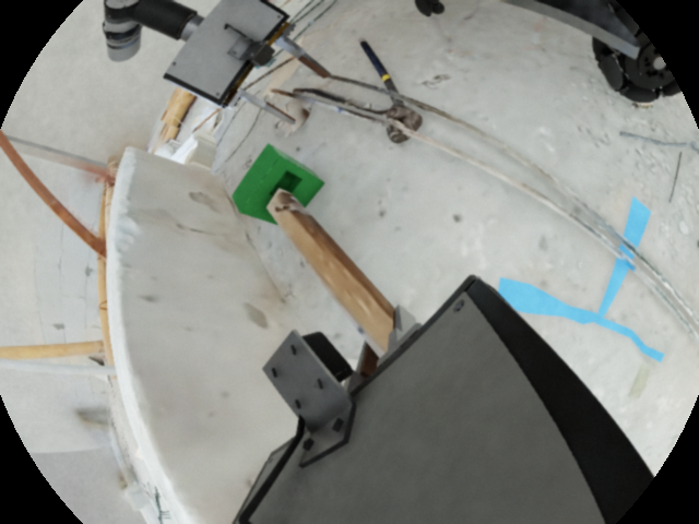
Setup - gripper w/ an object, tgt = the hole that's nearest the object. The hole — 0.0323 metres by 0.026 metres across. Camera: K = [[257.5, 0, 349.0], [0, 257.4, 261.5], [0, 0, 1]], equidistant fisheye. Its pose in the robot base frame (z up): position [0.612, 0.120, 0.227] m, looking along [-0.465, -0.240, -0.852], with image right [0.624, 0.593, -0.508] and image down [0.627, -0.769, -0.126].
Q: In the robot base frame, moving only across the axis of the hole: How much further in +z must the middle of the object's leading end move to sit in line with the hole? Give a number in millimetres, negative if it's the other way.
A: 1
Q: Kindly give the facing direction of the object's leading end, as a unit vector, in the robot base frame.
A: [-1.00, 0.07, -0.04]
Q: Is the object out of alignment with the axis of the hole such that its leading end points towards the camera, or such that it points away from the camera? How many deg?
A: away, 2.8°
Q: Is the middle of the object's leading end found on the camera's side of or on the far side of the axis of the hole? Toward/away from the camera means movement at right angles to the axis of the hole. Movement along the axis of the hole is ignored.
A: far side
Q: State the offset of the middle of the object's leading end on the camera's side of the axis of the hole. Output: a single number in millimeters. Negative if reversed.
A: -7
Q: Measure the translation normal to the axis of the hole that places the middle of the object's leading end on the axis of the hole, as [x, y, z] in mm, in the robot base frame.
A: [1.5, 16.7, 1.4]
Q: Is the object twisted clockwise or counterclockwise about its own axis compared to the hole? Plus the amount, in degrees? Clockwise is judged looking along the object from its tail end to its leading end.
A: counterclockwise, 1.2°
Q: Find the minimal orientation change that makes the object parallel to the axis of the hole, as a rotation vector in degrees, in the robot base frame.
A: [0, 3, -1]
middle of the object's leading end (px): (279, 200)
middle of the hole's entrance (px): (285, 186)
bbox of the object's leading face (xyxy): [265, 187, 292, 212]
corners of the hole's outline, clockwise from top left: (286, 170), (302, 179), (285, 201), (268, 194)
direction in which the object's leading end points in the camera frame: [-0.56, -0.67, 0.49]
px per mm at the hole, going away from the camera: 0.7
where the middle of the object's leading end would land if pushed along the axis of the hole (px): (277, 198)
